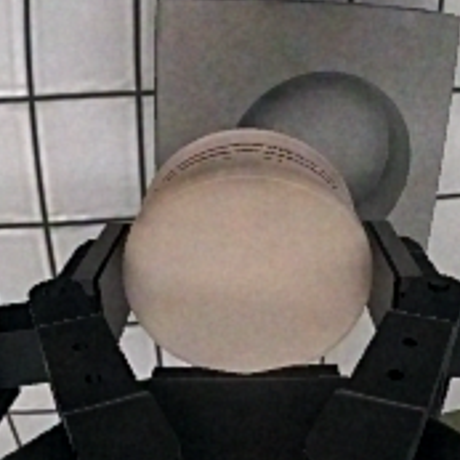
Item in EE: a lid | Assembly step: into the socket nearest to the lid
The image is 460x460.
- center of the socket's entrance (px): [321, 169]
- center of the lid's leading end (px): [247, 231]
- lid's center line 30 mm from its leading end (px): [247, 287]
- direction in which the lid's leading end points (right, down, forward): [-0.08, -0.36, 0.93]
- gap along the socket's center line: 18.0 mm
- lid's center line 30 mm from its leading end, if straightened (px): [270, 284]
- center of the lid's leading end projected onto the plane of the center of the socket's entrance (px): [237, 207]
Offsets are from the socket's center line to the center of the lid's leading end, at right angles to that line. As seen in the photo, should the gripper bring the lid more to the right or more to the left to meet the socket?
It should bring it more to the right.
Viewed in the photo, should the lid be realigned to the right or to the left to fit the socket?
Right
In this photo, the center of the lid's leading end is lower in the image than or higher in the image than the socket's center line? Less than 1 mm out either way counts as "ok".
lower
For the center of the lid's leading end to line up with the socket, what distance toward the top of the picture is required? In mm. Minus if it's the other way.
+10.3
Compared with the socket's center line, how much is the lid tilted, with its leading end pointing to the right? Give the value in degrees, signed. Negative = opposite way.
+11
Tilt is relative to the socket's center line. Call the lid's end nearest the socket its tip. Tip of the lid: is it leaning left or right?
Right.
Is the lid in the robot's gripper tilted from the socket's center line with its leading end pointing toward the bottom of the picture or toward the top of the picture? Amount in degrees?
0°
